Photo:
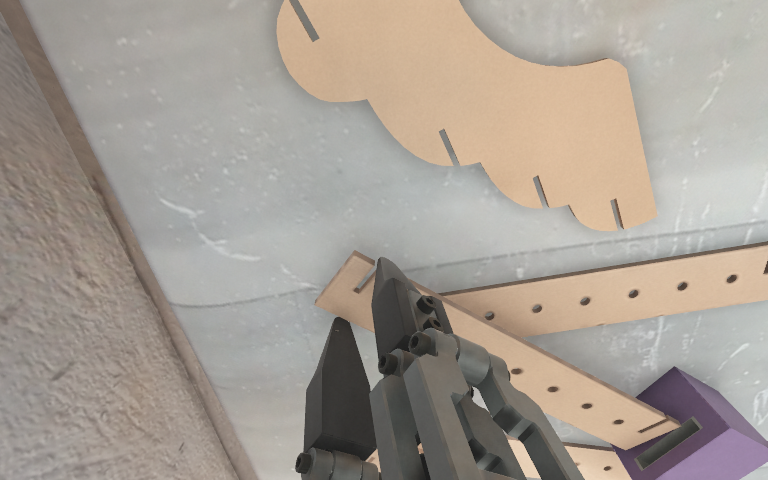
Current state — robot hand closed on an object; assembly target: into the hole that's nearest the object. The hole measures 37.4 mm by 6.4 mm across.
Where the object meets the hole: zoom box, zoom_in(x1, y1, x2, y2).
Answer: zoom_in(458, 170, 768, 480)
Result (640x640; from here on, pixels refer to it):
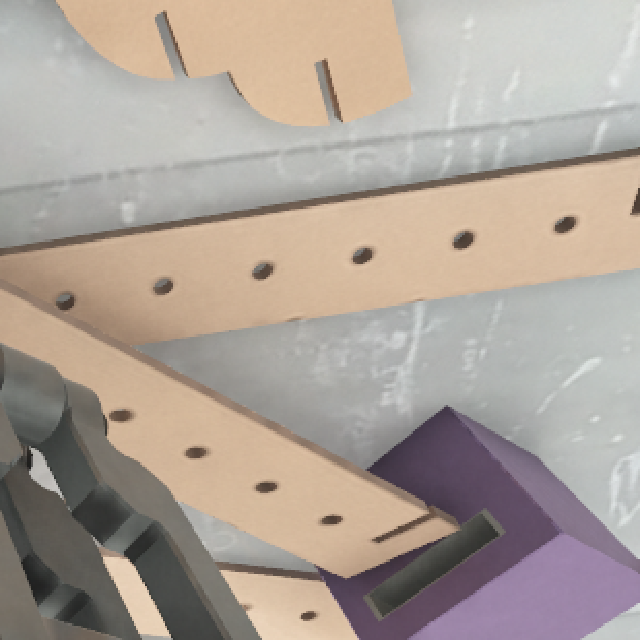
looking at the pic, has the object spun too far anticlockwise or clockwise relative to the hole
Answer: clockwise
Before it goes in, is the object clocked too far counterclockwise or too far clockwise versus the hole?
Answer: clockwise
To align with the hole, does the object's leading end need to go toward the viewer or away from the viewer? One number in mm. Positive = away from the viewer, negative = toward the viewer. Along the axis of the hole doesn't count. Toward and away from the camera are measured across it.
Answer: -6
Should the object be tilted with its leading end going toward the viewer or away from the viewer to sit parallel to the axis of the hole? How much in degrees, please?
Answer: 0°
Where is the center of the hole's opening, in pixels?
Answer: (431, 566)
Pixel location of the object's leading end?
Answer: (398, 549)
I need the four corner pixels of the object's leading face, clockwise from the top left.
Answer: (341, 567), (455, 517), (461, 529), (345, 578)
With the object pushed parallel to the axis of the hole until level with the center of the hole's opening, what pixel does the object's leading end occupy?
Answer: (407, 553)
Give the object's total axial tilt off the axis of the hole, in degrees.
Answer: 0
